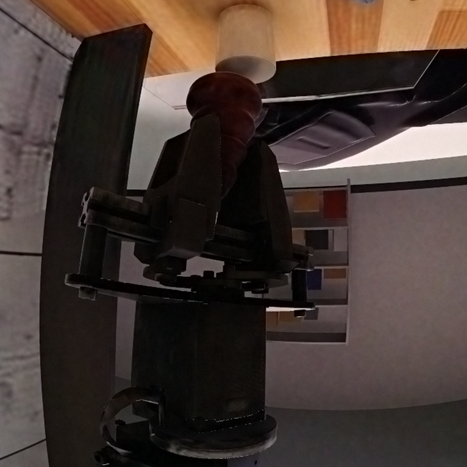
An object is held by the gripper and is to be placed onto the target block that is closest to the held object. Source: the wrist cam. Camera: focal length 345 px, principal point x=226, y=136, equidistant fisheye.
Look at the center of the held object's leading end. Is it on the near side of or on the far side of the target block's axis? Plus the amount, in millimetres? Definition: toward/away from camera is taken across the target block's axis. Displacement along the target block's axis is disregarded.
0.6 mm to the near side
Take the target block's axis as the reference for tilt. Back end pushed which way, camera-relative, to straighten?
Away from the camera.
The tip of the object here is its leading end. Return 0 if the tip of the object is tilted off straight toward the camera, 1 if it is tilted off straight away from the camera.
1
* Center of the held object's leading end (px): x=224, y=91
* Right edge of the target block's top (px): x=276, y=72
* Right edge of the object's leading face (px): x=257, y=92
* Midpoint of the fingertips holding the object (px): x=225, y=139
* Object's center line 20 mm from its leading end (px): x=222, y=128
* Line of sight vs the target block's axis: 62 degrees
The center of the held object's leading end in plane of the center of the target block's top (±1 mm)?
No
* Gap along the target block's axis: 10.4 mm
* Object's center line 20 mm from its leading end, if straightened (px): x=223, y=133
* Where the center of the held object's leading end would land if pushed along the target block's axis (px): x=225, y=70
